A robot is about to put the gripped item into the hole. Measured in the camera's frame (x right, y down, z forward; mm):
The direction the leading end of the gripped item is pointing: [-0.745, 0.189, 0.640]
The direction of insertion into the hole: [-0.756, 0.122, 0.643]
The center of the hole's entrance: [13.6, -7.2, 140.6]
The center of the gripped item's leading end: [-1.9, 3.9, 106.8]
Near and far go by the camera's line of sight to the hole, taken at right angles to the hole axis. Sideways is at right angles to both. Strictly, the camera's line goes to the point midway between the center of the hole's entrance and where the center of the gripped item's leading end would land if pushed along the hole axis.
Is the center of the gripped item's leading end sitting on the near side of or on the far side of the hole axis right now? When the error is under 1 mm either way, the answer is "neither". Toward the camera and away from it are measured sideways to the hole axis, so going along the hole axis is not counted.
Near side
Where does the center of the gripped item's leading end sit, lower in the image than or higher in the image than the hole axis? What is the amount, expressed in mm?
8.3 mm lower
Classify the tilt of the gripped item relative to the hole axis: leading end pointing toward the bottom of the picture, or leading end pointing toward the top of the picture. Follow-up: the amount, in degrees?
4° down
